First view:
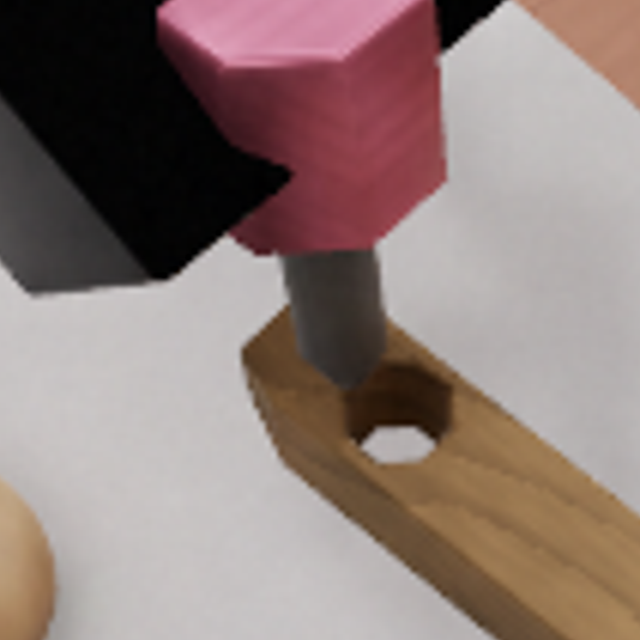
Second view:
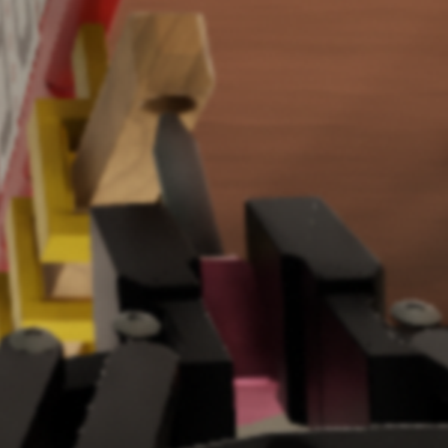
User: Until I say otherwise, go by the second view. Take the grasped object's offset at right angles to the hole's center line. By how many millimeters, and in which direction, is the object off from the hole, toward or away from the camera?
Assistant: 3.2 mm toward the camera
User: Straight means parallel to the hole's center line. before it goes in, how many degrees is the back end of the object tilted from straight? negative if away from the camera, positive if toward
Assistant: +8°
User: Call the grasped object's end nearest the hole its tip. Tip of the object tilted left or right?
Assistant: Left
